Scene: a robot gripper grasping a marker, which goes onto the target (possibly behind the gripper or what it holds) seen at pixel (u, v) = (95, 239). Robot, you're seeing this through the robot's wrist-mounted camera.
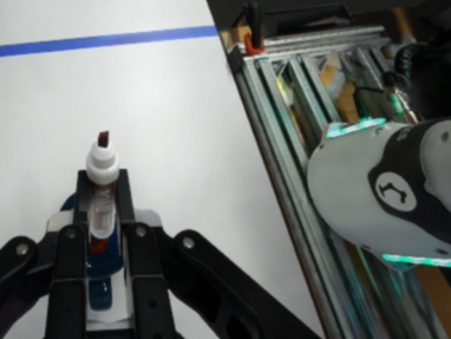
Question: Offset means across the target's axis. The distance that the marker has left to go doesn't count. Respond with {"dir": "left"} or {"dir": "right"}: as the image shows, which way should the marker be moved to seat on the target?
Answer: {"dir": "left"}
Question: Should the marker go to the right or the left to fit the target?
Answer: It should go to the left.
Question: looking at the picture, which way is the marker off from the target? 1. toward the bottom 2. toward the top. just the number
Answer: 2
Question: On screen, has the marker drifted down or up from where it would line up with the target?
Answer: Up
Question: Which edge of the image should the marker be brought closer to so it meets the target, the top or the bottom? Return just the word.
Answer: bottom
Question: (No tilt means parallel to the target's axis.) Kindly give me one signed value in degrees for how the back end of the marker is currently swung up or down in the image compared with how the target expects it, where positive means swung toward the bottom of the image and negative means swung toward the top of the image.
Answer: -21°
